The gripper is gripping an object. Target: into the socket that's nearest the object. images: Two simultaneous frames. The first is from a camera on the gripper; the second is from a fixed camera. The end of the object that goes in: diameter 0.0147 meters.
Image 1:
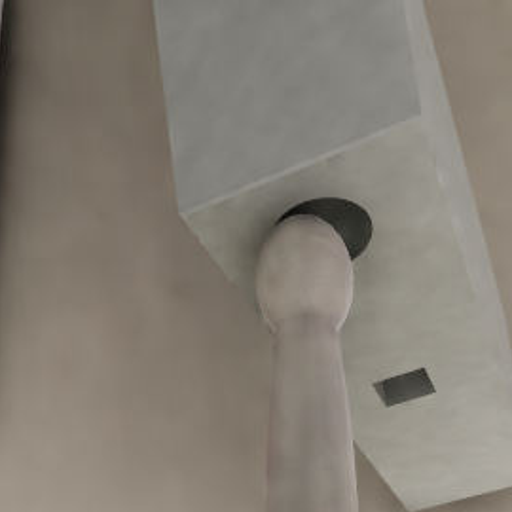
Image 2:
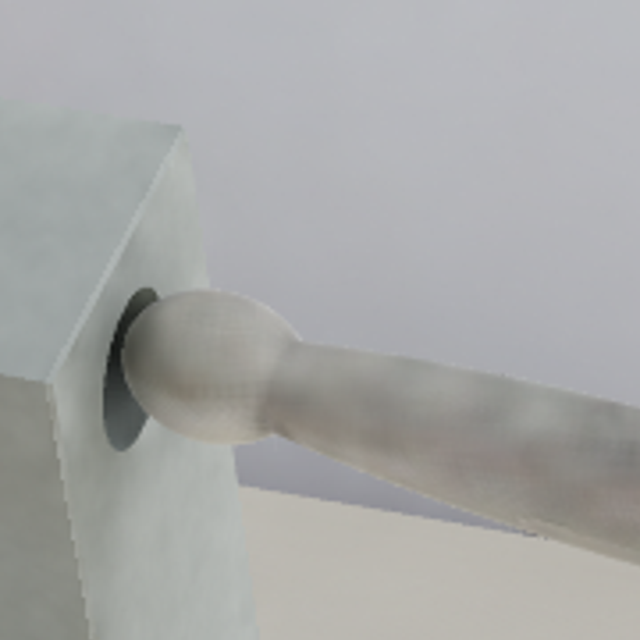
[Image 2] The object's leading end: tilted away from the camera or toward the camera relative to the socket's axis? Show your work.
If it were straight, the object would be seen about 71° from end-on
It's seen about 66° from end-on
Its rear end leans 71 - 66 = 5° toward the camera, so its leading end points away from the camera
=> Away
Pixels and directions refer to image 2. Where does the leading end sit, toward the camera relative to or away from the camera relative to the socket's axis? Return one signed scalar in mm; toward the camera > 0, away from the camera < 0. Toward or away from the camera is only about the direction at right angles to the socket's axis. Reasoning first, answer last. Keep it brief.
Image 2: leading end at (128, 342), socket at (134, 369)
Image 1: leading end at (303, 222), socket at (321, 236)
Let g be the gap along the axis, d the offset away from image 2's camera, and s the offset downward in image 2
s ≈ -2.5 mm
In image 2 it looks -0.9 mm out along the axis: 0.94 g + 0.33 d = -0.9
In image 1 it looks -2.4 mm across the axis (right is positive): 0.85 d - 0.53 s = -2.4
Solving: g = 0.6 mm, d = -4.4 mm
=> 4.4
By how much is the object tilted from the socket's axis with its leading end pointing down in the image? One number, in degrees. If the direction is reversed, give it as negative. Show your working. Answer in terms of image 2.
Leading end at (128, 342)
30 mm back along its center line: (410, 422)
If it were straight, that would be at (423, 394)
The difference has a component of 29.1 px down in the image
At about 10.63 px/mm, that's 29.1 / 10.63 = 2.7 mm
Its rear end leans asin(2.7 / 30) = 5° that way, so its leading end points up in the image
=> -5
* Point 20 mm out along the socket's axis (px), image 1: (338, 354)
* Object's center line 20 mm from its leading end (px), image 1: (306, 348)
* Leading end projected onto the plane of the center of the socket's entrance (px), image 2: (123, 341)
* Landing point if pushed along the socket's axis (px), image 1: (302, 219)
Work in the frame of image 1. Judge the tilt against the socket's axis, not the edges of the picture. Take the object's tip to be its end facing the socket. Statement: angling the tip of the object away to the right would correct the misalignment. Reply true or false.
false
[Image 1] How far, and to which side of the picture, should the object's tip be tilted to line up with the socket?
6° to the left
